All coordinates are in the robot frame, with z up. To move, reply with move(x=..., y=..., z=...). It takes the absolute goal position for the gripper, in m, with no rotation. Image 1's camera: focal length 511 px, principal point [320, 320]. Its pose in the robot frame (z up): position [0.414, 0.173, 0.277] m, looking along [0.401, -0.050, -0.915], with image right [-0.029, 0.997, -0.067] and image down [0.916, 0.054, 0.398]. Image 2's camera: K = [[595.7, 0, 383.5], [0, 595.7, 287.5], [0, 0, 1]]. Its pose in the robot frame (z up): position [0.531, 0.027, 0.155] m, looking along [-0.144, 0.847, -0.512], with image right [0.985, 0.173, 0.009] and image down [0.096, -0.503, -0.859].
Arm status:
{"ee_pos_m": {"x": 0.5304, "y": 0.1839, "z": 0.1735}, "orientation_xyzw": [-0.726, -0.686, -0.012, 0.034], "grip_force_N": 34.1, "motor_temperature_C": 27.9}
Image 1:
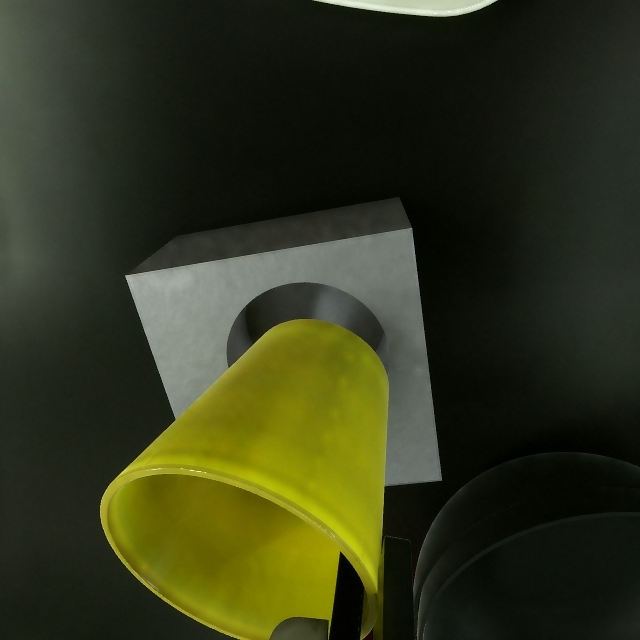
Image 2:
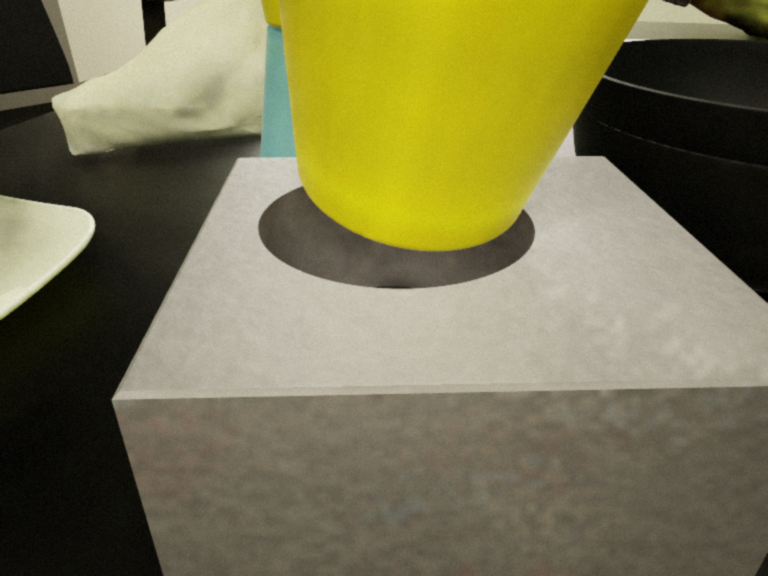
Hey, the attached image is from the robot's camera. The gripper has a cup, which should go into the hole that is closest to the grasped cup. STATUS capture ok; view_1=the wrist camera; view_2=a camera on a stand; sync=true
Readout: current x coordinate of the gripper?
0.5304 m

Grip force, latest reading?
34.1 N

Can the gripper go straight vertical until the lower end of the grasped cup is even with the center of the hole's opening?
move(x=0.5304, y=0.1839, z=0.1654)

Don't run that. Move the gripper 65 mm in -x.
move(x=0.4654, y=0.1839, z=0.1735)
